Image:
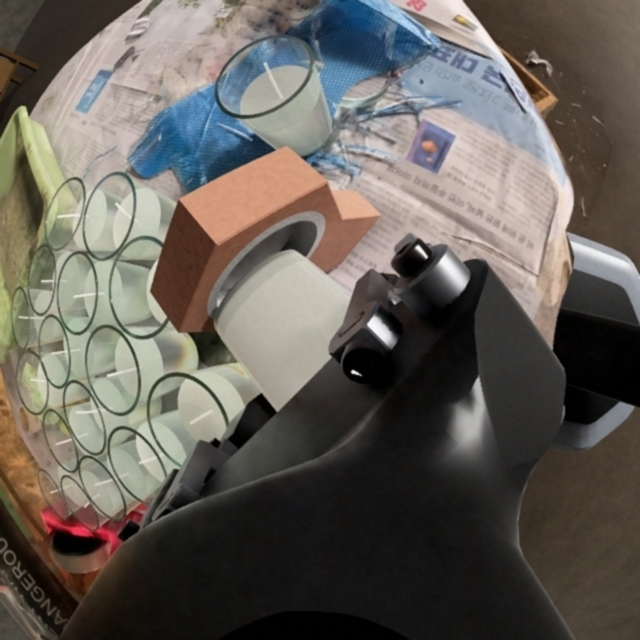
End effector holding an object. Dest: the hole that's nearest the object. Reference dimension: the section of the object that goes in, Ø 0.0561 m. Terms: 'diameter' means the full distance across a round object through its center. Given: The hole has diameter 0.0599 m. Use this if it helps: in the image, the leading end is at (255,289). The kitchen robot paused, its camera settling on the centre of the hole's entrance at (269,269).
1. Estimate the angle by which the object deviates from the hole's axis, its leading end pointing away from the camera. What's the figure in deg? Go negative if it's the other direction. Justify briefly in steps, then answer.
If it were straight, the object would be seen about 71° from end-on
It's seen about 72° from end-on
Its back end leans 72 - 71 = 1° farther from the camera, so its leading end points closer to the camera
=> -1
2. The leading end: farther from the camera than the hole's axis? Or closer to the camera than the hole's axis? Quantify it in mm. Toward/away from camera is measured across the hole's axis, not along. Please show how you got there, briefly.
Leading end at (255,289), hole at (269,269)
Gap along the axis ≈ 2.2 mm
Pushed straight in, it lands at (252,286)
Its miss has a component of 1.8 px farther from the camera
Scale that way ≈ 0.73 px/mm
Offset = 1.8 / 0.73 = 2.5 mm
=> 2.5 mm farther
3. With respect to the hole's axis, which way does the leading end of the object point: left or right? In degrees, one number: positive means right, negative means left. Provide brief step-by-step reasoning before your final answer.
Leading end at (255,289)
30 mm back along its center line: (299,335)
If it were straight, that would be at (297,337)
The difference has a component of 2.5 px right
At about 2.19 px/mm, that's 2.5 / 2.19 = 1.1 mm
Its back end leans asin(1.1 / 30) = 2° that way, so its leading end points left
=> -2
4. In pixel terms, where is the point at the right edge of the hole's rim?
(317,228)
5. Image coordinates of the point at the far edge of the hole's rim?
(280,284)
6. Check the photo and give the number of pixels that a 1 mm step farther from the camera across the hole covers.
0.7
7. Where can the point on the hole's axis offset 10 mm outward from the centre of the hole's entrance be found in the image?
(283,284)
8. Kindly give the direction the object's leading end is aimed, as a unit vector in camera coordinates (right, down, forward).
[-0.69, -0.71, 0.12]
